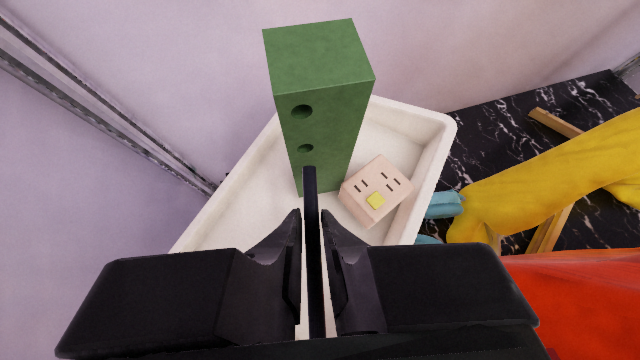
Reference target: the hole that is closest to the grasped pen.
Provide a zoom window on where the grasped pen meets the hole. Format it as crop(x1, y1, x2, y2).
crop(250, 120, 350, 220)
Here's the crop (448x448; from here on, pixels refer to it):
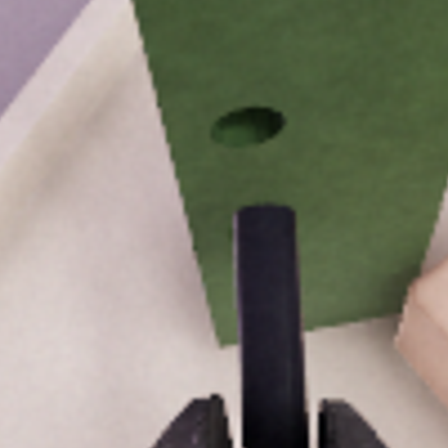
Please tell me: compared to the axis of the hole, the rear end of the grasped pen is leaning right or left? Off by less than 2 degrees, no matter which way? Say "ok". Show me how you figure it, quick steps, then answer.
Leading end at [264, 214]
30 mm back along its center line: [274, 403]
If it were straight, that would be at [303, 396]
The difference has a component of 30.2 px left
At about 6.76 px/mm, that's 30.2 / 6.76 = 4.5 mm
Its rear end leans asin(4.5 / 30) = 9° that way, so its leading end points right
Answer: left
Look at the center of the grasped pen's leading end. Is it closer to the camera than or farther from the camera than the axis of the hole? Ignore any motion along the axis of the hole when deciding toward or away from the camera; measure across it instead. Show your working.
Leading end at [264, 214], hole at [247, 127]
Gap along the axis ≈ 9.3 mm
Pushed straight in, it lands at [253, 163]
Its miss has a component of 35.8 px farther from the camera
Scale that way ≈ 3.12 px/mm
Offset = 35.8 / 3.12 = 11.5 mm
Answer: farther
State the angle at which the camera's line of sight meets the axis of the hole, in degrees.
60
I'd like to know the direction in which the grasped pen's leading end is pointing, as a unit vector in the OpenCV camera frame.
[-0.06, -0.96, 0.29]
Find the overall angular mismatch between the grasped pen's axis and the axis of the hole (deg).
10
